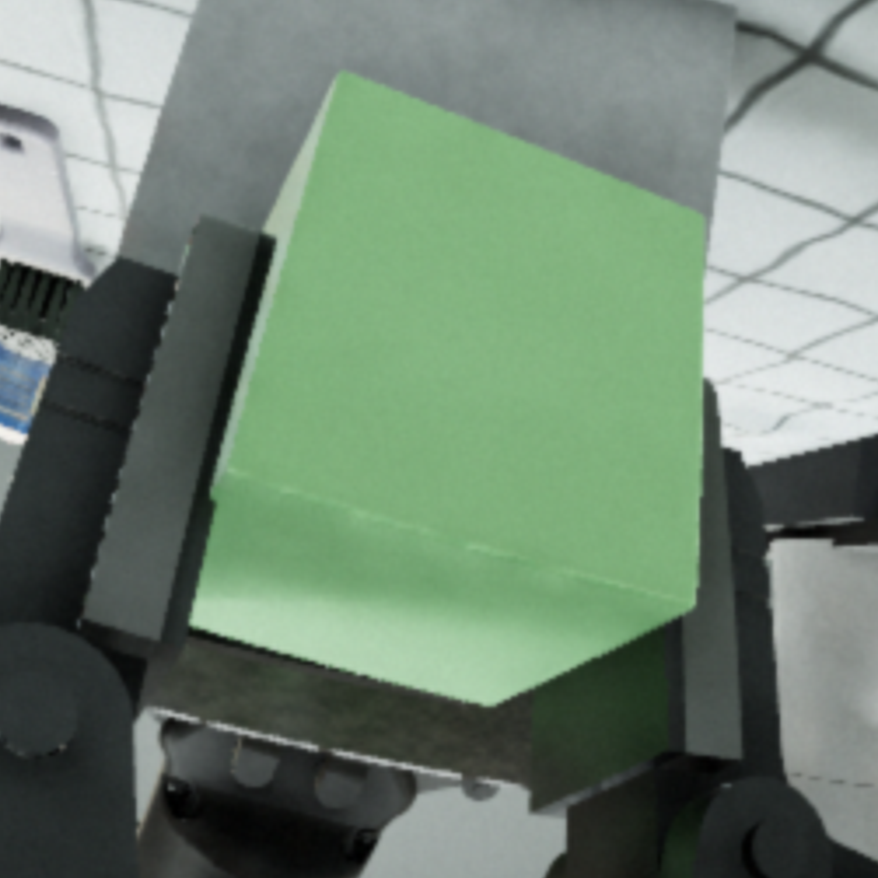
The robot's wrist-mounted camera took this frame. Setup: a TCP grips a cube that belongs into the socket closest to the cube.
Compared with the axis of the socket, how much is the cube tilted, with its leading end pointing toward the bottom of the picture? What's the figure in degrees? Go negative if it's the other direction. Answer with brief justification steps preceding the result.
Leading end at (357, 491)
30 mm back along its center line: (479, 354)
If it were straight, that would be at (382, 460)
The difference has a component of 111.9 px toward the top of the picture
At about 13.04 px/mm, that's 111.9 / 13.04 = 8.6 mm
Its back end leans asin(8.6 / 30) = 17° that way, so its leading end points toward the bottom of the picture
Final answer: 17

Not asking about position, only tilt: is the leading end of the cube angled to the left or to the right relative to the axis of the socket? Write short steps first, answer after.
Leading end at (357, 491)
30 mm back along its center line: (479, 354)
If it were straight, that would be at (382, 460)
The difference has a component of 100.3 px to the right
At about 13.14 px/mm, that's 100.3 / 13.14 = 7.6 mm
Its back end leans asin(7.6 / 30) = 15° that way, so its leading end points to the left
Final answer: Left

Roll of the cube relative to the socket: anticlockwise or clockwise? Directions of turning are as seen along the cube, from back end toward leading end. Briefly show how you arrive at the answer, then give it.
Across its leading end, its midline runs from (190, 436) to (514, 538)
Matched to the socket, that would run from (189, 441) to (514, 534)
So it's rolled about 2° clockwise
Final answer: Clockwise
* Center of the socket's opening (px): (348, 506)
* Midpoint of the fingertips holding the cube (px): (421, 408)
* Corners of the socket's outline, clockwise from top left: (230, 303), (539, 377), (472, 707), (147, 634)
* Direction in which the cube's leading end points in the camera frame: [-0.37, 0.54, 0.76]
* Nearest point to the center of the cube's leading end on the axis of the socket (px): (359, 492)
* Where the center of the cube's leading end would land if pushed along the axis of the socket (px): (346, 504)
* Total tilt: 22°
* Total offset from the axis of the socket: 0.3 mm
